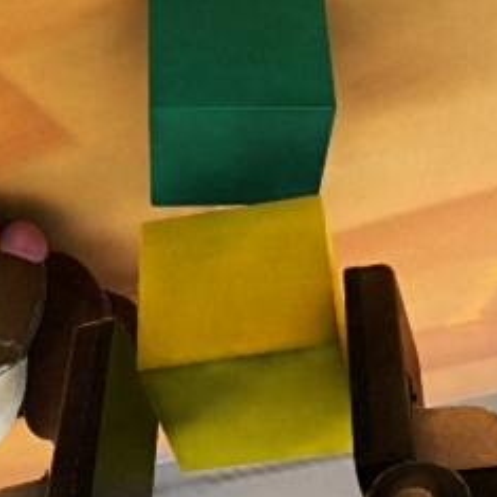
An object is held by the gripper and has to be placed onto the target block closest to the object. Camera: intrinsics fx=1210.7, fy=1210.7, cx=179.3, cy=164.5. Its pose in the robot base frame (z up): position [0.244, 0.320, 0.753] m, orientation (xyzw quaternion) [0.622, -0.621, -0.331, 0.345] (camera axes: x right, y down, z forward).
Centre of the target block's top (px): (238, 161)
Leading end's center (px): (246, 264)
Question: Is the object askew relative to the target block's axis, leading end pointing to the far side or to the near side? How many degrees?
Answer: Far side, 12°
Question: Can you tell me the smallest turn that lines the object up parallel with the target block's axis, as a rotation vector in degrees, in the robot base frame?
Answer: [1, -12, 0]
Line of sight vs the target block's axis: 57°
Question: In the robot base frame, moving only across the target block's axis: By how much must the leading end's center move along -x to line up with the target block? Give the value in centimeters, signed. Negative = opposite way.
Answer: -1.14
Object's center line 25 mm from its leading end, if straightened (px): (253, 407)
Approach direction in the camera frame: [-0.02, -0.84, 0.54]
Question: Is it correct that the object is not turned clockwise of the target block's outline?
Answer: Yes
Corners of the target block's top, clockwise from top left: (147, 109), (338, 108), (318, 207), (149, 208)
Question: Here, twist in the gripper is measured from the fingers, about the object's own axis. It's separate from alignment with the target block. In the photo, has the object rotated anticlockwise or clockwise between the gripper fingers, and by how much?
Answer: It has rotated 5° clockwise between the fingers.
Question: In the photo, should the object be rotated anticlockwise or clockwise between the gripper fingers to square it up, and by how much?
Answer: It should be rotated 5° anticlockwise between the fingers.
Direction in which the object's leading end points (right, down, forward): [-0.01, -0.71, 0.71]
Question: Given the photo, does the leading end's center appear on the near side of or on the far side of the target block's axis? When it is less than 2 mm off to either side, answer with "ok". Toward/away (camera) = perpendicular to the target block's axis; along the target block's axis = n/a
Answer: Far side
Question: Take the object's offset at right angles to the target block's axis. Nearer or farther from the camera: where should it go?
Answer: nearer
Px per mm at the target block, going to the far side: 3.3
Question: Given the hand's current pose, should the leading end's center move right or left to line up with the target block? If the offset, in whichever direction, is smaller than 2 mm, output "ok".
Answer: ok
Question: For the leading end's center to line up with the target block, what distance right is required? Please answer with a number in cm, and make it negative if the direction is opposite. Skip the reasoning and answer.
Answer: -0.04
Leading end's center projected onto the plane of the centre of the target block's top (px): (242, 197)
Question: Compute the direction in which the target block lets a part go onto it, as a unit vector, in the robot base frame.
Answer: [0.00, 0.00, -1.00]
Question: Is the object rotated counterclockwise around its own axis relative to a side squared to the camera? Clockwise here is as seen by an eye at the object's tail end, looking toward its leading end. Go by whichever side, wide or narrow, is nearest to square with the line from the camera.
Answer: Yes
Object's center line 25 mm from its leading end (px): (253, 391)
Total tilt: 12°
